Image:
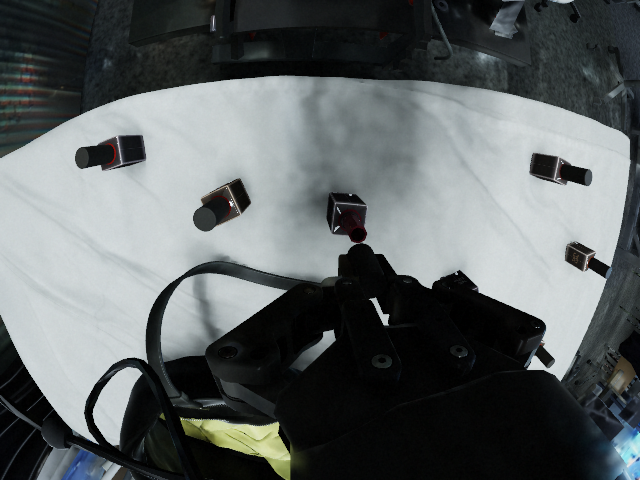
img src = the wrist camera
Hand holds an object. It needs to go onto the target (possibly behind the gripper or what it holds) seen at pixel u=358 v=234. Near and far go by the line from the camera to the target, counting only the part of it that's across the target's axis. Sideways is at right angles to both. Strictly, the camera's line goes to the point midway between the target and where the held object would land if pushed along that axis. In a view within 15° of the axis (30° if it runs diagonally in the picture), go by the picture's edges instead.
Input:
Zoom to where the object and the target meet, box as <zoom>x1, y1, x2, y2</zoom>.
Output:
<zoom>300, 210, 400, 310</zoom>
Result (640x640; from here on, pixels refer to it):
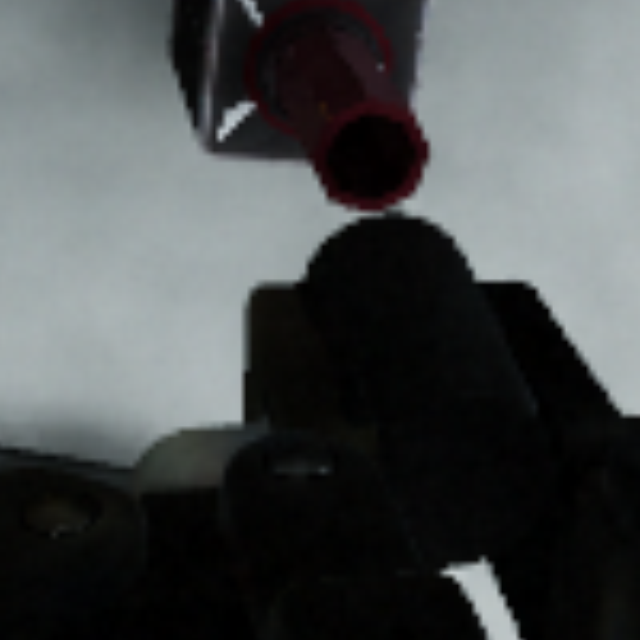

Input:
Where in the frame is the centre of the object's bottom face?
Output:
(385, 291)

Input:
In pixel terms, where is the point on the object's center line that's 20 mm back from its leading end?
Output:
(423, 393)

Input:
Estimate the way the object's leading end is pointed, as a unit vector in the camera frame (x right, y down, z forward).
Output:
[-0.04, -0.40, 0.92]

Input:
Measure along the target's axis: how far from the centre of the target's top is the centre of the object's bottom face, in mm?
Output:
15.3 mm

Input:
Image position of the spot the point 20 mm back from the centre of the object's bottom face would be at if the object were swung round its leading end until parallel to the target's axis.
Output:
(427, 381)

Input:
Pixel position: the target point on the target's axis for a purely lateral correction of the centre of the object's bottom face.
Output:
(400, 210)

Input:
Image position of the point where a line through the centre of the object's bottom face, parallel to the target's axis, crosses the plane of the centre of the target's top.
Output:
(358, 234)

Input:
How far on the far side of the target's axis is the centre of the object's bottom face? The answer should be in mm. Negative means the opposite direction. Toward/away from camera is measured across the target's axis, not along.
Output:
6.9

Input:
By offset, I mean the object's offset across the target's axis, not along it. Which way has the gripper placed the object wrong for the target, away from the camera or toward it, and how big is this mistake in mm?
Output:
Away from the camera, 6.9 mm.

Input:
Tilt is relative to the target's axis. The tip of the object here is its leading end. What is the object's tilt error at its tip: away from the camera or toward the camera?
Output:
The tip is off by 3° toward the camera.

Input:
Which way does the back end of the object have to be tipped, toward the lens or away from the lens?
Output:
Toward the lens
